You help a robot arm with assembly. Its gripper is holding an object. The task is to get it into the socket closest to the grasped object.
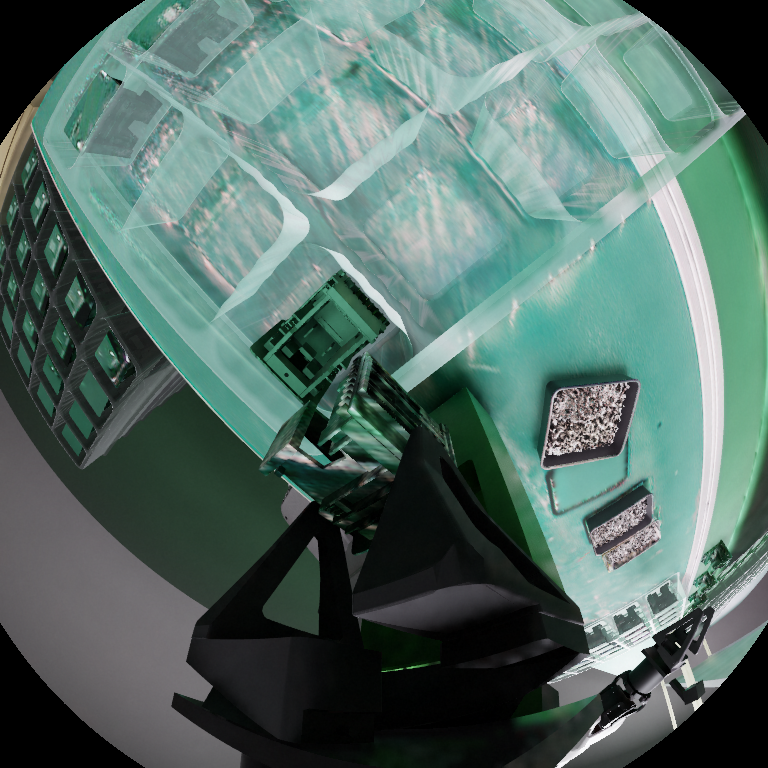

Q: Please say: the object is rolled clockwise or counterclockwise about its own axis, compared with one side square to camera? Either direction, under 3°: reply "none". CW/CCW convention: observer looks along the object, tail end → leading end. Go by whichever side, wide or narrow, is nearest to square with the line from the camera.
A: Clockwise

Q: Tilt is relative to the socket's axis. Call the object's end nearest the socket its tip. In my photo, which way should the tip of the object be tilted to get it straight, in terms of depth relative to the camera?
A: Toward the camera

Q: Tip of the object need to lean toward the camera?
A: Yes

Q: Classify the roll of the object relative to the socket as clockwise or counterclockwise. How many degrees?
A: Clockwise, 1°

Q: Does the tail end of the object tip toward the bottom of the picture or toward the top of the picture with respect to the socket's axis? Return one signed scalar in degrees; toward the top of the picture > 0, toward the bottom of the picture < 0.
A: -1

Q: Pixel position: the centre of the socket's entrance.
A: [429, 525]

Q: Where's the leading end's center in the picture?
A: [403, 491]

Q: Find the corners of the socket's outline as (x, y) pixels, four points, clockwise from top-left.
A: [385, 510], [472, 457], [496, 545], [380, 595]

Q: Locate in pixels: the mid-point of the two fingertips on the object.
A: [369, 477]

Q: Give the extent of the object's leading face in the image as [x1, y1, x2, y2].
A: [352, 423, 466, 562]

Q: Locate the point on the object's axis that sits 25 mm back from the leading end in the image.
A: [365, 460]

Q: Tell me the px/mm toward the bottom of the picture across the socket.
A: 2.0

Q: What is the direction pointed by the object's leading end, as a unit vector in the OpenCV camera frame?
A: [0.67, 0.68, 0.31]

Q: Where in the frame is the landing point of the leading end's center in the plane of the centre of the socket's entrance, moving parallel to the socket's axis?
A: [435, 517]

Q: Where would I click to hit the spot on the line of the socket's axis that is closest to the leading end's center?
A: [396, 500]

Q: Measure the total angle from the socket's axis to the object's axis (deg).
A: 2°
